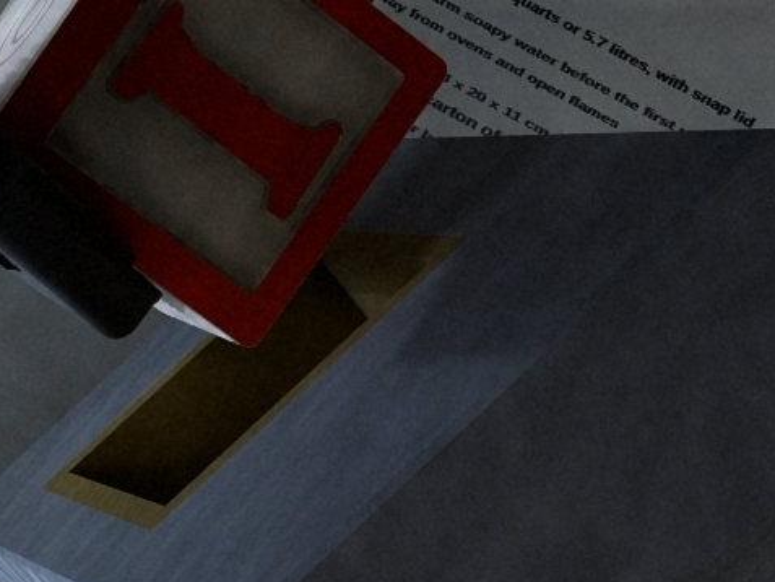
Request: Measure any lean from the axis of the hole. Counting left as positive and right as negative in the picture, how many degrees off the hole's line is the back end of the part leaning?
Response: 14°
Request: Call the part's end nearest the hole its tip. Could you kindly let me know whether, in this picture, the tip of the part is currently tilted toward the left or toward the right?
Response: The tip is tilted toward the right.
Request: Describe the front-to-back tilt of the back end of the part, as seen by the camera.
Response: Leaning toward the camera
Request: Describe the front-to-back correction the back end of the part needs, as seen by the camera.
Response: Leaning away from the camera
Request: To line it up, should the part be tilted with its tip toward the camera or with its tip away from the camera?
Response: Tilt it 2° with its tip toward the camera.
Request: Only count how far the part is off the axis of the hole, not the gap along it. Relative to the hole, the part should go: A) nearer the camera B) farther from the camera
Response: A
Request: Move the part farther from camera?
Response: No
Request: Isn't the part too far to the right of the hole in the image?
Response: Yes
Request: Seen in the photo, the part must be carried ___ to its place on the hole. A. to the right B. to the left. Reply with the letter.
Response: B
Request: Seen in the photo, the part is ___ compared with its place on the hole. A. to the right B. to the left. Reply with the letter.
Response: A
